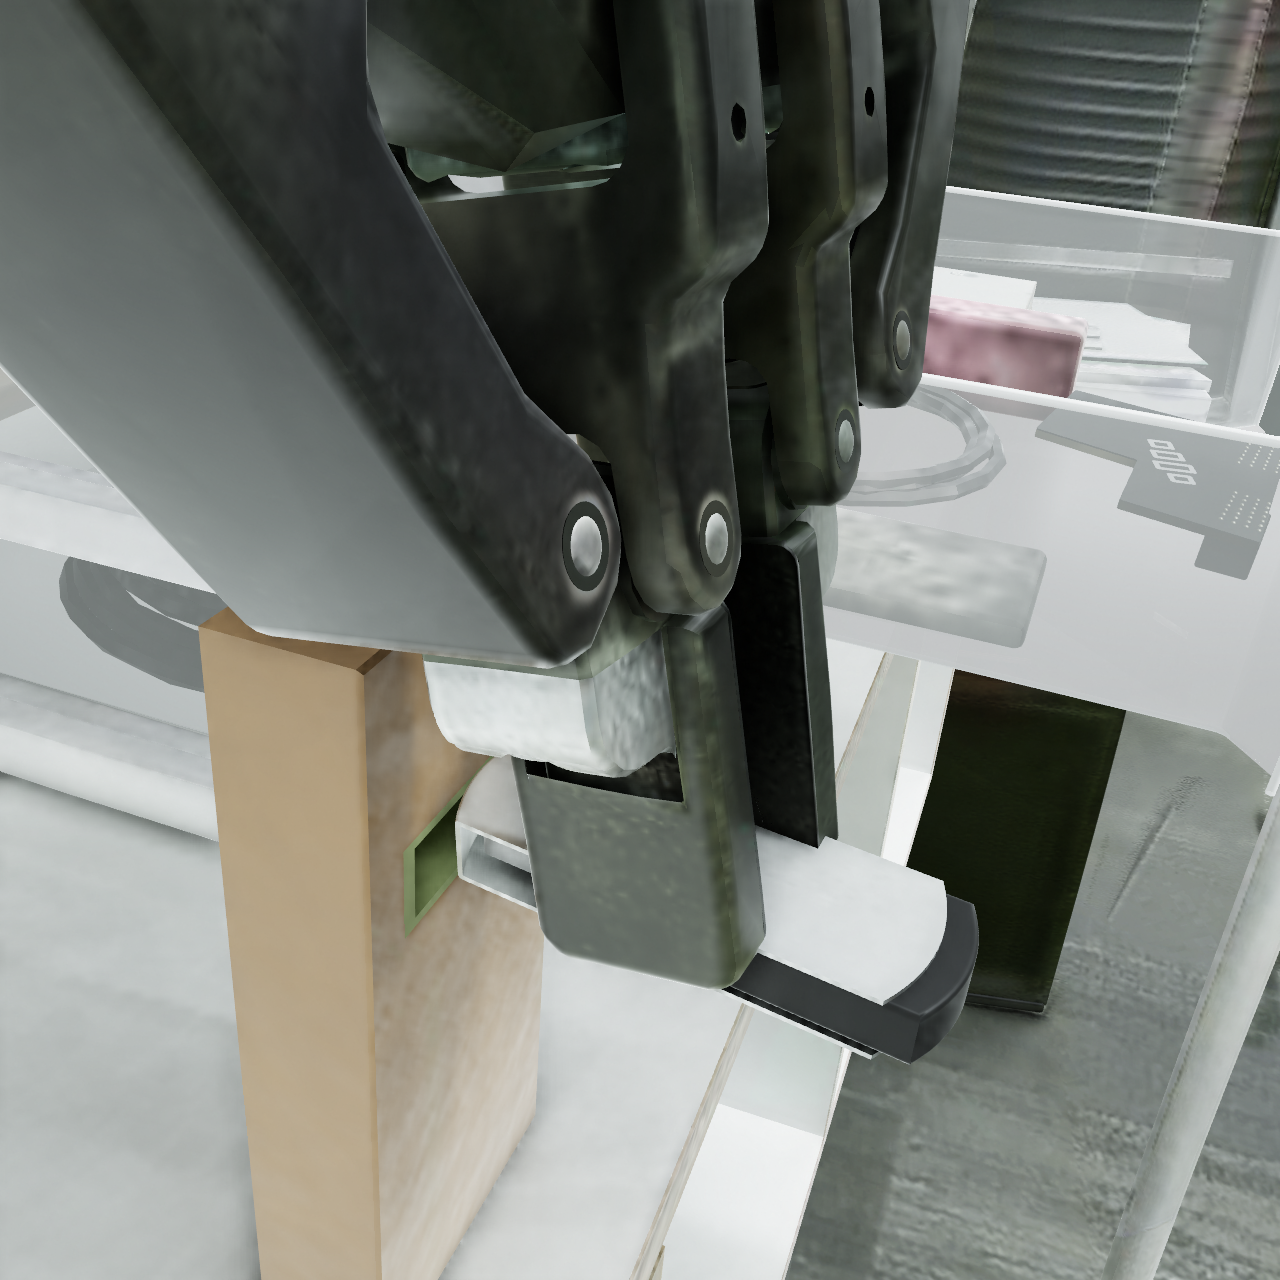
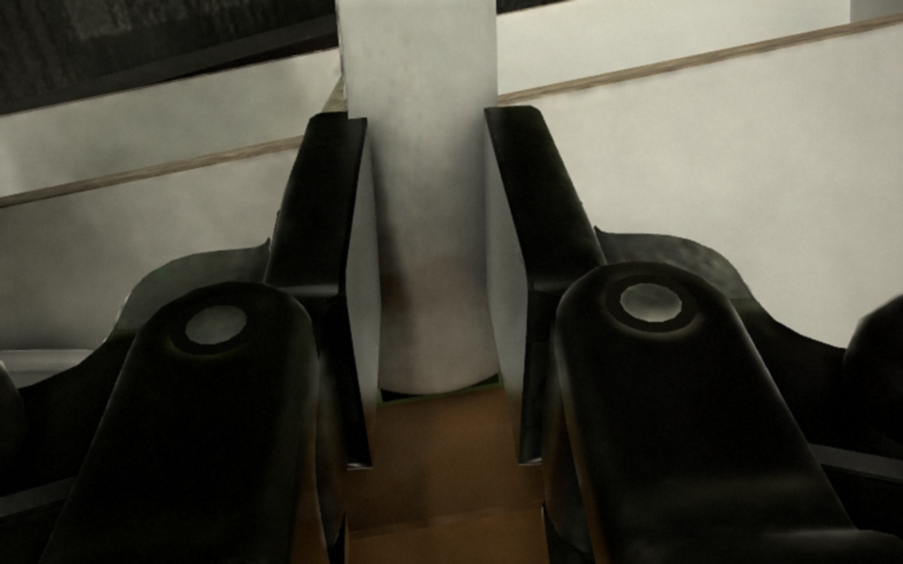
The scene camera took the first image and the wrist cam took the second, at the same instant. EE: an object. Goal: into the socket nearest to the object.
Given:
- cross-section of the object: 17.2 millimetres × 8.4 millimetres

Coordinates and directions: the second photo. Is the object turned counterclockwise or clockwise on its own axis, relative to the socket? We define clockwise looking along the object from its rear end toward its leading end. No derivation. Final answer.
Counterclockwise
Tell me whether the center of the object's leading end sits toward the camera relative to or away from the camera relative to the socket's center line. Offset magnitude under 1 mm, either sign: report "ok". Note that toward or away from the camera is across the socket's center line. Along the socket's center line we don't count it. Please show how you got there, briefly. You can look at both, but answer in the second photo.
The second photo: leading end at (436, 388), socket at (436, 376)
The first photo: leading end at (472, 790), socket at (455, 837)
Let g be the gap along the axis, d the offset away from the second photo's camera, and s the offset to the right in the second photo
s ≈ -0.4 mm
In the second photo it looks -1.6 mm out along the axis: 0.87 g + 0.49 d = -1.6
In the first photo it looks -5.4 mm across the axis (down is positive): 0.72 d + 0.69 s = -5.4
Solving: g = 2.2 mm, d = -7.1 mm
=> Toward
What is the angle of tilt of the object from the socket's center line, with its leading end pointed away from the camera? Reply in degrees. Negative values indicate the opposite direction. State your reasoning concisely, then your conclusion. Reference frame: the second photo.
Leading end at (436, 388)
30 mm back along its center line: (424, 172)
If it were straight, that would be at (395, 176)
The difference has a component of 1.0 px away from the camera
At about 1.96 px/mm, that's 1.0 / 1.96 = 0.5 mm
Its rear end leans asin(0.5 / 30) = 1° that way, so its leading end points toward the camera
=> -1
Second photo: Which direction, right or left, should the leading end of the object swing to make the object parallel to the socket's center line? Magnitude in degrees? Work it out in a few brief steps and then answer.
Leading end at (436, 388)
30 mm back along its center line: (424, 172)
If it were straight, that would be at (395, 176)
The difference has a component of 29.1 px right
At about 8.21 px/mm, that's 29.1 / 8.21 = 3.5 mm
Its rear end leans asin(3.5 / 30) = 7° that way, so its leading end points left
=> Right, 7°
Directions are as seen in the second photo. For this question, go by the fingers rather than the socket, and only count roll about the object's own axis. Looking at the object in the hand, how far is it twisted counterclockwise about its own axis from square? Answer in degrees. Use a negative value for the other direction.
8
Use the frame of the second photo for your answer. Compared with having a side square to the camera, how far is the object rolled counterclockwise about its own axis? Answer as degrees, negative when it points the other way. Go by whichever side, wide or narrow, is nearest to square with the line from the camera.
8
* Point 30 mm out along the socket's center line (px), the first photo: (705, 914)
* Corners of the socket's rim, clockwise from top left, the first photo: (492, 761), (491, 826), (415, 918), (414, 848)
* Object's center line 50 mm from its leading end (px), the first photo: (905, 968)
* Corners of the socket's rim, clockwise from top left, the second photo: (376, 371), (494, 351), (502, 381), (373, 403)
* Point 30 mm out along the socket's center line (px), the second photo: (399, 179)
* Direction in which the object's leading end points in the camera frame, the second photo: [0.04, 0.93, 0.35]
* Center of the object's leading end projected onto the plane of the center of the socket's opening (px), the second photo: (438, 401)
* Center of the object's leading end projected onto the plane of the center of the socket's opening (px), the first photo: (455, 785)
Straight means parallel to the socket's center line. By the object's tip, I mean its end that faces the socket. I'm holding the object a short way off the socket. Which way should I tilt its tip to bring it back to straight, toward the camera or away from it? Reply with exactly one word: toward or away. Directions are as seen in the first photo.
toward
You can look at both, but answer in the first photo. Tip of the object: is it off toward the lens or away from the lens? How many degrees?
Away from the lens, 4°
